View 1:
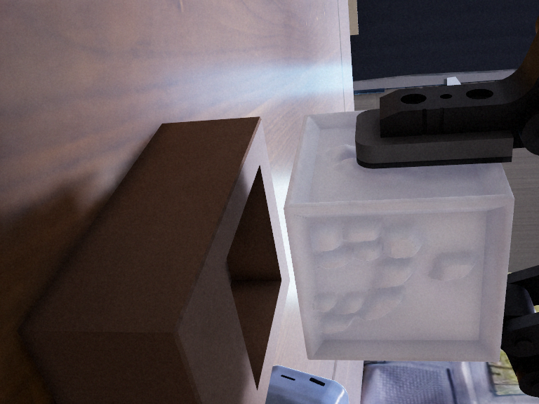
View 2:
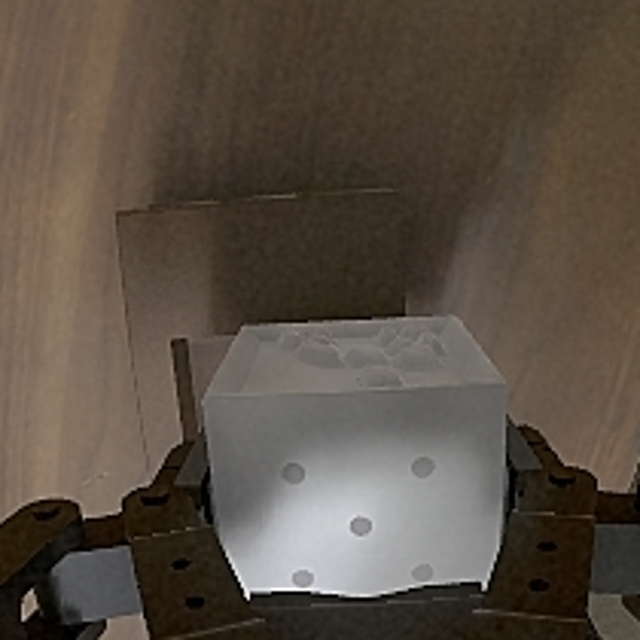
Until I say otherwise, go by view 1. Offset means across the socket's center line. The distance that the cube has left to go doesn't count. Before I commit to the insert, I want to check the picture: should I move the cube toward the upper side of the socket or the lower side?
Move it toward the lower side in the picture.
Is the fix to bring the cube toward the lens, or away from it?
Away from the lens, 20.0 mm.
